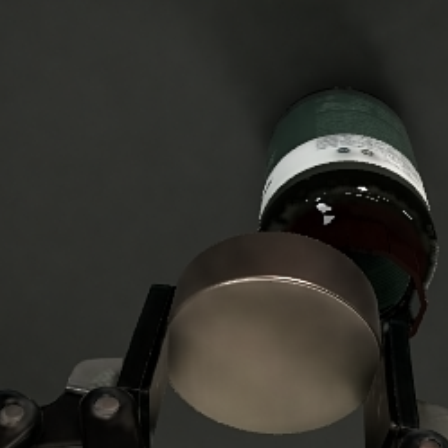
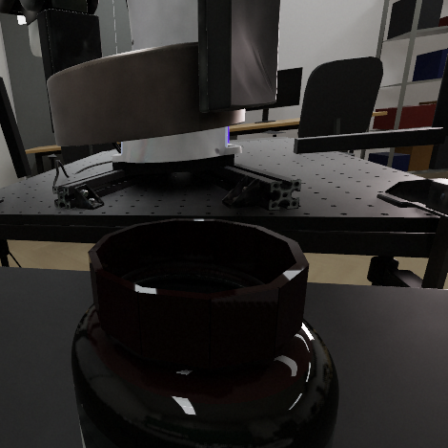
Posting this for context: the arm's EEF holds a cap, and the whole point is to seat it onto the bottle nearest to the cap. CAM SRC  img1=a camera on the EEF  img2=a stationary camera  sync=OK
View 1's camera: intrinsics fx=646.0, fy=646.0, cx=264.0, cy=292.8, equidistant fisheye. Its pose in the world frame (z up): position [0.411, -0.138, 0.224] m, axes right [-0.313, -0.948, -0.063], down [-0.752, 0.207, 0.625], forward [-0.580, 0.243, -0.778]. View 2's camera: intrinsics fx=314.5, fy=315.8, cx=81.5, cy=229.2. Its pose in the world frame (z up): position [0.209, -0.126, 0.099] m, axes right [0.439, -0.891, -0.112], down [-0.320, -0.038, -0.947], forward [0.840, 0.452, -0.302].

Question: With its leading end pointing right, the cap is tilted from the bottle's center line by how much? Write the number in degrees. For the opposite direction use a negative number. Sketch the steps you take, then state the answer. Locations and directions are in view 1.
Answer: Leading end at (274, 316)
10 mm back along its center line: (272, 343)
If it were straight, that would be at (272, 342)
The difference has a component of 0.3 px left
At about 3.97 px/mm, that's 0.3 / 3.97 = 0.1 mm
Its rear end leans asin(0.1 / 10) = 1° that way, so its leading end points right
Answer: 1
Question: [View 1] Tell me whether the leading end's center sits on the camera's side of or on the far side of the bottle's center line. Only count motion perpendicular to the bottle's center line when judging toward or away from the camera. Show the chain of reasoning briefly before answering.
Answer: View 1: leading end at (274, 316), bottle at (350, 309)
View 2: leading end at (144, 133), bottle at (186, 246)
Let g be the gap along the axis, d the offset away from view 1's camera, and s the offset to the right in view 1
s ≈ -21.8 mm
In view 1 it looks 0.8 mm out along the axis: 0.65 g + 0.76 d + 0.06 s = 0.8
In view 2 it looks 34.3 mm out along the axis: 0.93 g - 0.34 d - 0.15 s = 34.3
Solving: g = 26.2 mm, d = -19.6 mm
Answer: camera's side
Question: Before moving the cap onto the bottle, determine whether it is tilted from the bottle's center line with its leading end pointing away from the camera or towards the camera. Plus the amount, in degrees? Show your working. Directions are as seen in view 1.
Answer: Leading end at (274, 316)
10 mm back along its center line: (272, 343)
If it were straight, that would be at (272, 342)
The difference has a component of 0.5 px away from the camera
At about 2.9 px/mm, that's 0.5 / 2.9 = 0.2 mm
Its rear end leans asin(0.2 / 10) = 1° that way, so its leading end points towards the camera
Answer: towards, 1°
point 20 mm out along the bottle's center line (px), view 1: (353, 353)
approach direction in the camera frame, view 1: [0.06, -0.63, 0.78]
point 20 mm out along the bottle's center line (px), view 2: (185, 163)
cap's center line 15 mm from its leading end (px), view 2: (141, 79)
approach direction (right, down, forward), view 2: [0.11, 0.95, 0.30]
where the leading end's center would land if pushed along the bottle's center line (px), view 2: (148, 216)
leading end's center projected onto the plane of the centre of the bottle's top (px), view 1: (279, 258)
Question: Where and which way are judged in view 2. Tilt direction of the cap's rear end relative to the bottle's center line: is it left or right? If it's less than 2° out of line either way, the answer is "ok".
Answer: ok
